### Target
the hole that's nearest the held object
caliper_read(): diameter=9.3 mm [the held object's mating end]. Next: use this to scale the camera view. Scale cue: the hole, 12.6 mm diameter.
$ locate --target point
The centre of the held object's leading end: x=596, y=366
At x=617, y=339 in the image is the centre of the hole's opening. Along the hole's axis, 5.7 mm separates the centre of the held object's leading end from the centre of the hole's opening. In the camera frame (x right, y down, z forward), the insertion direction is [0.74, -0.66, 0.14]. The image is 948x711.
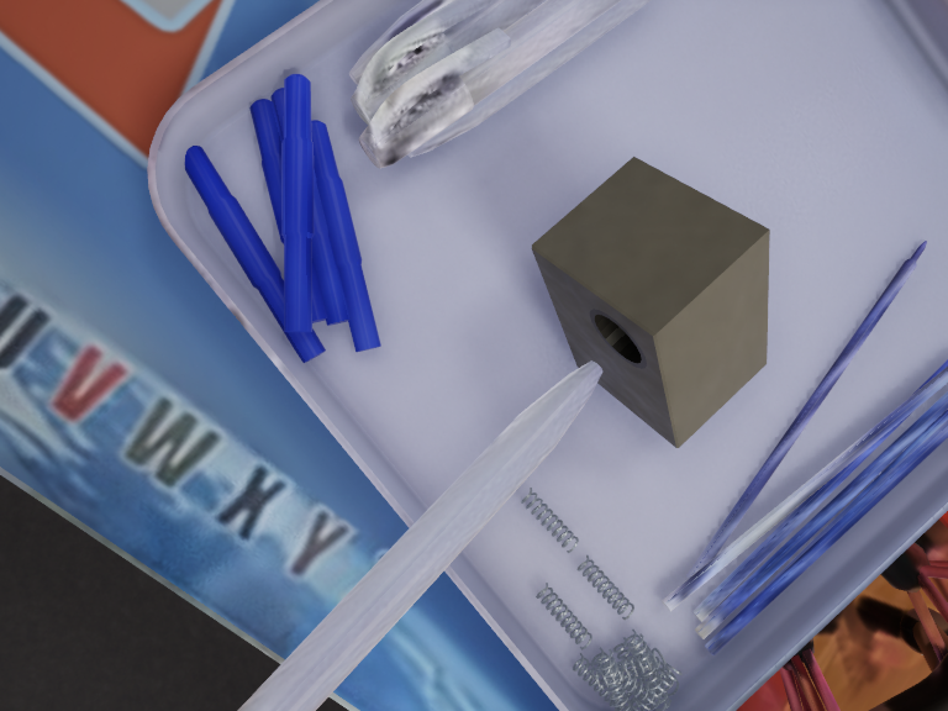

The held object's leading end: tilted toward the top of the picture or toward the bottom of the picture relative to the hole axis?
up
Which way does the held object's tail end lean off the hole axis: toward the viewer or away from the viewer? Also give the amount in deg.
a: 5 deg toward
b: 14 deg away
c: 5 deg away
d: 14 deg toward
a
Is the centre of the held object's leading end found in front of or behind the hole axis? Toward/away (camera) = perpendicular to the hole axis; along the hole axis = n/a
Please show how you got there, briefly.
Leading end at x=596, y=366, hole at x=617, y=339
Gap along the axis ≈ 5.7 mm
Pushed straight in, it lands at x=616, y=348
Its miss has a component of 6.6 px away from the viewer
Scale that way ≈ 1.47 px/mm
Offset = 6.6 / 1.47 = 4.5 mm
Answer: behind
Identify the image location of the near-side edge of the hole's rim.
x=624, y=332
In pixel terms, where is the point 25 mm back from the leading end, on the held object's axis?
x=512, y=456
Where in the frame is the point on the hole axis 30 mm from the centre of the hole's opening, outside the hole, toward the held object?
x=504, y=441
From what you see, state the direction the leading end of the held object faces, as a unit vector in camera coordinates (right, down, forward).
[0.69, -0.69, 0.23]
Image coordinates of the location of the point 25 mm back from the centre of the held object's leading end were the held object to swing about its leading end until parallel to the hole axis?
x=504, y=450
